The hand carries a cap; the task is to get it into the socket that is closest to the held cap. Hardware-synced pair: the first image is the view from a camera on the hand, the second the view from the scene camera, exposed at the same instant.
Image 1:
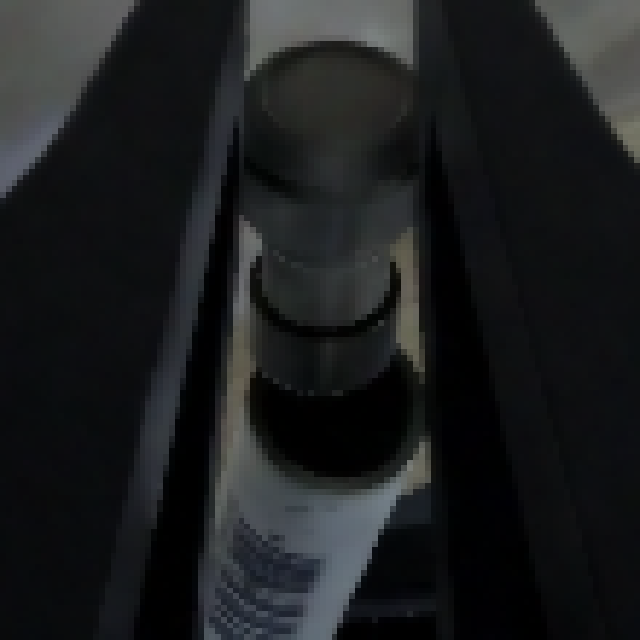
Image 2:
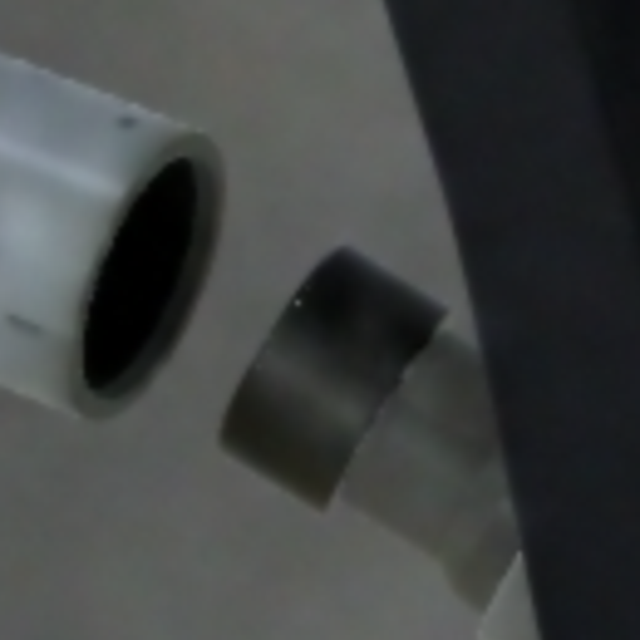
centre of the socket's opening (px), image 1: [338, 401]
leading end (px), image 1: [321, 339]
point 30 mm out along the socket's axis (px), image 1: [412, 200]
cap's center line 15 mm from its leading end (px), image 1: [330, 193]
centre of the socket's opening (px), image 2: [150, 278]
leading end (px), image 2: [277, 344]
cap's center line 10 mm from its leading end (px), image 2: [458, 455]
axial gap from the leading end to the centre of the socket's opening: 6.0 mm
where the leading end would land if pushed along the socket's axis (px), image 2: [167, 300]
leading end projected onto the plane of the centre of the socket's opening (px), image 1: [309, 374]
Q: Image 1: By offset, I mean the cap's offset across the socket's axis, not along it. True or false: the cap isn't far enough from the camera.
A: False
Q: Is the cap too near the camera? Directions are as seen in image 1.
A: No
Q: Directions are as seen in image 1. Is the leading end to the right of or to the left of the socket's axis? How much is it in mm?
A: 2.9 mm left
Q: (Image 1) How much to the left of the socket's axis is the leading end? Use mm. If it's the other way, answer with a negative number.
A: 2.9
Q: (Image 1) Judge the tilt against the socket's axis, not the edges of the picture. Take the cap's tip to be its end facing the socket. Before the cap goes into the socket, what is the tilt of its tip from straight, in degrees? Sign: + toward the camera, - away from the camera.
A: +13°
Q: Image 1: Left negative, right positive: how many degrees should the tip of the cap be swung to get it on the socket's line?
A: -11°
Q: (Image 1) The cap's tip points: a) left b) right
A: b
